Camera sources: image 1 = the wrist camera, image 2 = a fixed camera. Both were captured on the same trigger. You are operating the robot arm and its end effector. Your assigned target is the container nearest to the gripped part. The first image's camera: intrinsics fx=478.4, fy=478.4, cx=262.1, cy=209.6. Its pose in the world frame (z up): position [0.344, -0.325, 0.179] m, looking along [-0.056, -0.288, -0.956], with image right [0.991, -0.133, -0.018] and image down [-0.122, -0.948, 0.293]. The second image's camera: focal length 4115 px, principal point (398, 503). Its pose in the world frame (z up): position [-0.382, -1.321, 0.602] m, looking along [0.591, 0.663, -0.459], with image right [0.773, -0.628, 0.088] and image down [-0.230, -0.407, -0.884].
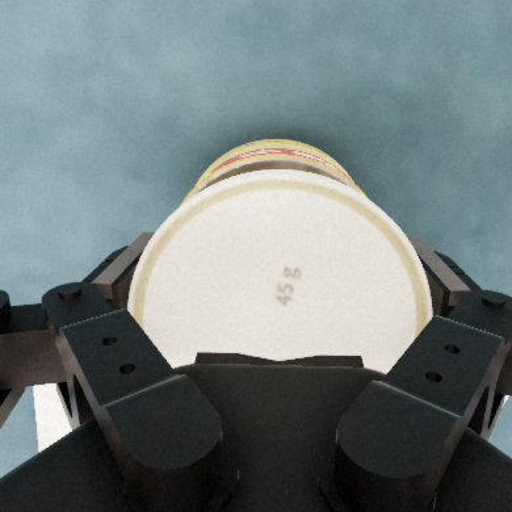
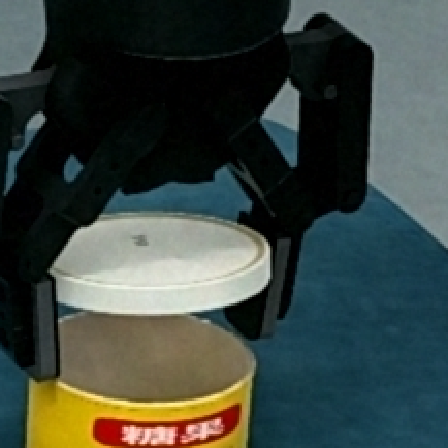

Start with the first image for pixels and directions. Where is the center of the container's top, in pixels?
(275, 265)
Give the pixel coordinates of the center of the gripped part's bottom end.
(278, 311)
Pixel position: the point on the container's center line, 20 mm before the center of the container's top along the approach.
(276, 294)
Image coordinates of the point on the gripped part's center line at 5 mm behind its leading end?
(278, 319)
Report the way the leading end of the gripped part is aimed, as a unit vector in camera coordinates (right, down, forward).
[0.03, -0.17, 0.98]
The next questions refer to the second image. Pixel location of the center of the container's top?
(142, 354)
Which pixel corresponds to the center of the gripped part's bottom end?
(150, 275)
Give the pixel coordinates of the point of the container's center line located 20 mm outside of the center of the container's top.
(146, 297)
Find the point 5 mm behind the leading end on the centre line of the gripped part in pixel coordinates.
(149, 260)
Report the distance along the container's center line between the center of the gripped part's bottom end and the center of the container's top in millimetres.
27.9 mm
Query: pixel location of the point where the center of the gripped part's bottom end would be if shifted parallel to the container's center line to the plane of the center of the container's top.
(144, 355)
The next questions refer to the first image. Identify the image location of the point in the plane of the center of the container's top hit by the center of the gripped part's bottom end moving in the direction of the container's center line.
(277, 268)
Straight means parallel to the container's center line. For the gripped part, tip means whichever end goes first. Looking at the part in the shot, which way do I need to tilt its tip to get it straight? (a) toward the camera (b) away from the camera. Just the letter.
a
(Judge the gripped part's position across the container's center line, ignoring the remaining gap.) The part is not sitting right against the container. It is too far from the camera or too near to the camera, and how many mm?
Too far from the camera, by 0.9 mm.
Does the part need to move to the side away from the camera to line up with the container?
No
